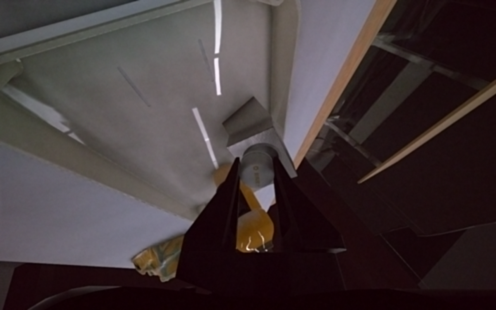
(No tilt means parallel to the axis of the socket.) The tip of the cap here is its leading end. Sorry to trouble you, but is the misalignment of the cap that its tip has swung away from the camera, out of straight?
Yes
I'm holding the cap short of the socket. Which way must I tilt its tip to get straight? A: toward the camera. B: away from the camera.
A
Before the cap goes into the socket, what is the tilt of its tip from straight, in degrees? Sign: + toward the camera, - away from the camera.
-6°
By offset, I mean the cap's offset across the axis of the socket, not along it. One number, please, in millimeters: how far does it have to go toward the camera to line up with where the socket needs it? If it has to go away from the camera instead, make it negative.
-8 mm
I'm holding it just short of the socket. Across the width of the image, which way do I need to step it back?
To the right.
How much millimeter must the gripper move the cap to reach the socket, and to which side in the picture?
6 mm to the right
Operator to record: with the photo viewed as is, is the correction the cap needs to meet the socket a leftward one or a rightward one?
Rightward
